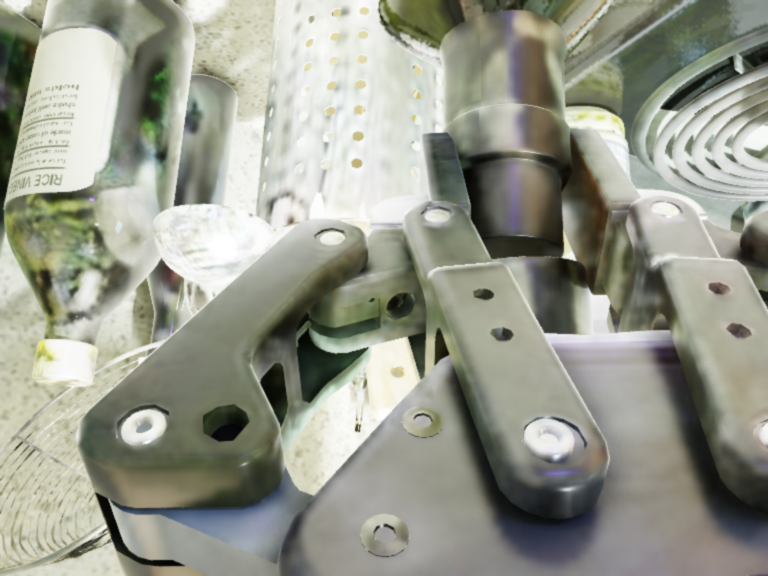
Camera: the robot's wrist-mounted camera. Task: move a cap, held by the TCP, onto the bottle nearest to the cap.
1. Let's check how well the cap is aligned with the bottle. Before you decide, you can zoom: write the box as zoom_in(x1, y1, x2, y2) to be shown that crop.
zoom_in(380, 130, 610, 360)
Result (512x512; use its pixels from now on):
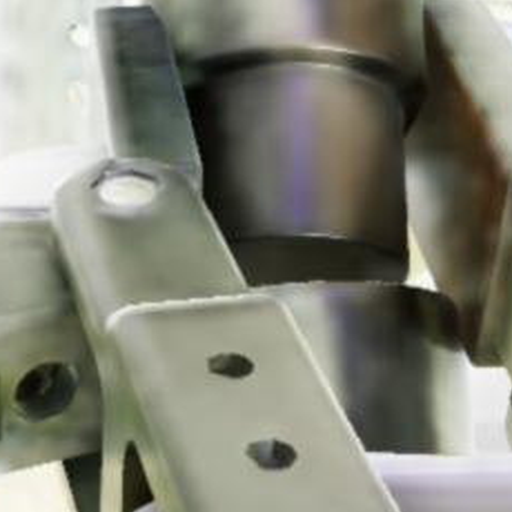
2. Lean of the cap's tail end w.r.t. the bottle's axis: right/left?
Right
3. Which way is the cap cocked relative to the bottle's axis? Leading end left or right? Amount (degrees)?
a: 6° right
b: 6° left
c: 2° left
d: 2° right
c
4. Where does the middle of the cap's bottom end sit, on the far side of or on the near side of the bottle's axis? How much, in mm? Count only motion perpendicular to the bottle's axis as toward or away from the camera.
0.0 mm
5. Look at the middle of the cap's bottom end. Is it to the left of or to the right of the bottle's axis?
Right
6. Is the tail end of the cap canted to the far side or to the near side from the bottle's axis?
Far side
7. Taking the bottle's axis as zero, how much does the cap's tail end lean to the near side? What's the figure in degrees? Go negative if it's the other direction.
-7
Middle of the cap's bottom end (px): (304, 315)
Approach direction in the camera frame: [0.03, -0.95, 0.31]
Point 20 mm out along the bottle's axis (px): (286, 479)
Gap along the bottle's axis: 3.5 mm
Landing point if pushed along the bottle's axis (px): (303, 282)
